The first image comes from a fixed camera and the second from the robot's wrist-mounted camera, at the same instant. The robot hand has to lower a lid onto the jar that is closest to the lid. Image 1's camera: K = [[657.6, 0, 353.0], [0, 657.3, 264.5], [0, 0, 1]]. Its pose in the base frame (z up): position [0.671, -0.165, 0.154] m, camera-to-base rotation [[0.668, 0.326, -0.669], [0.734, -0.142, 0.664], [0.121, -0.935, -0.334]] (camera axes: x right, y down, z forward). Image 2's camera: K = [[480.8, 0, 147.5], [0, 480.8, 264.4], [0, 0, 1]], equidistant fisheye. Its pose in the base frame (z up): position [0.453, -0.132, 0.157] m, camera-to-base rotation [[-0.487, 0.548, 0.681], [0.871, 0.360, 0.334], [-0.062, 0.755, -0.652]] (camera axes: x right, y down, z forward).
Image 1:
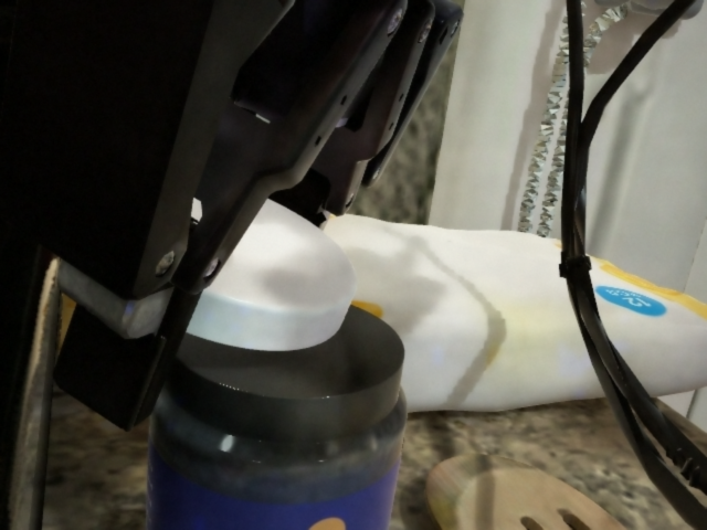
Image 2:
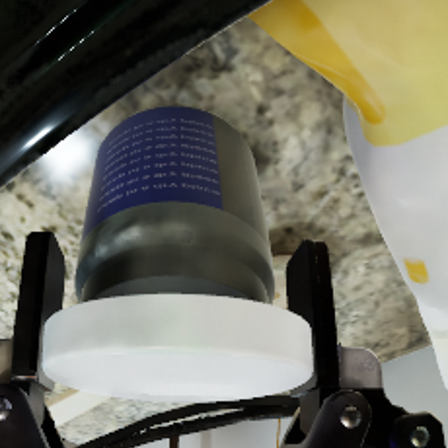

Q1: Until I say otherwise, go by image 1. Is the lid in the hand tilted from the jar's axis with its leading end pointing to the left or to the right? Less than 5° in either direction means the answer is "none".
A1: Left
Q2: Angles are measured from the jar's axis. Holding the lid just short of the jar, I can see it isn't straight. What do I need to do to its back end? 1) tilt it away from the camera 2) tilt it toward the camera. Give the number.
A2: 1
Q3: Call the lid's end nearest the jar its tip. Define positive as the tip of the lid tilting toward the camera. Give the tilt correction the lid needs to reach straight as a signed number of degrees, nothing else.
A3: 6
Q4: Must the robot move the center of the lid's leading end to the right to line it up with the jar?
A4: Yes
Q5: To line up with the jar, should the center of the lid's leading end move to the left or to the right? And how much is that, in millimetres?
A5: Right, 18 mm
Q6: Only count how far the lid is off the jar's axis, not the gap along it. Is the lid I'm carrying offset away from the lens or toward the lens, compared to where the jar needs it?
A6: It's offset away from the lens.
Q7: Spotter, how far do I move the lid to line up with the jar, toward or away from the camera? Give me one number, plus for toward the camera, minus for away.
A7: +8 mm
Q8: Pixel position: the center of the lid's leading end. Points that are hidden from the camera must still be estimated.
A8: (220, 269)
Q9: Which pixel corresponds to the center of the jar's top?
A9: (288, 334)
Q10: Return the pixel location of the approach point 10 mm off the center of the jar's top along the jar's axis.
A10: (291, 297)
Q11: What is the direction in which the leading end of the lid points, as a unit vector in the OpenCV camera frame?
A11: [-0.39, 0.84, 0.38]
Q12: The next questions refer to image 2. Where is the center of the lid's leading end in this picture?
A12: (177, 339)
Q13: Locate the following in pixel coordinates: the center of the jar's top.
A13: (174, 339)
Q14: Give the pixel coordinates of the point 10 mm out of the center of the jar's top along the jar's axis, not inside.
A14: (173, 368)
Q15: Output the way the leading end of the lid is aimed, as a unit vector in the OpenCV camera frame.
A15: [0.04, -0.91, 0.41]
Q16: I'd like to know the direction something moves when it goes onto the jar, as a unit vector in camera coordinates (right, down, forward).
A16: [0.06, -0.76, 0.65]
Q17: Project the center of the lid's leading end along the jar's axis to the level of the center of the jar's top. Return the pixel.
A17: (178, 299)
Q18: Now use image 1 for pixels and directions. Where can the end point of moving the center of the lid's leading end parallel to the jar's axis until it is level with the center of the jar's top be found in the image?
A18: (218, 315)
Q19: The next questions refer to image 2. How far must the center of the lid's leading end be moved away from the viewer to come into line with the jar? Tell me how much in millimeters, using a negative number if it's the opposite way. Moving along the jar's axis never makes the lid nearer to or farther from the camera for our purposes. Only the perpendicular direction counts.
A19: +20
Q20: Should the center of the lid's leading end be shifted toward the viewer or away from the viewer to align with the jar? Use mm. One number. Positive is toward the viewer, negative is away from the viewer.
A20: -20
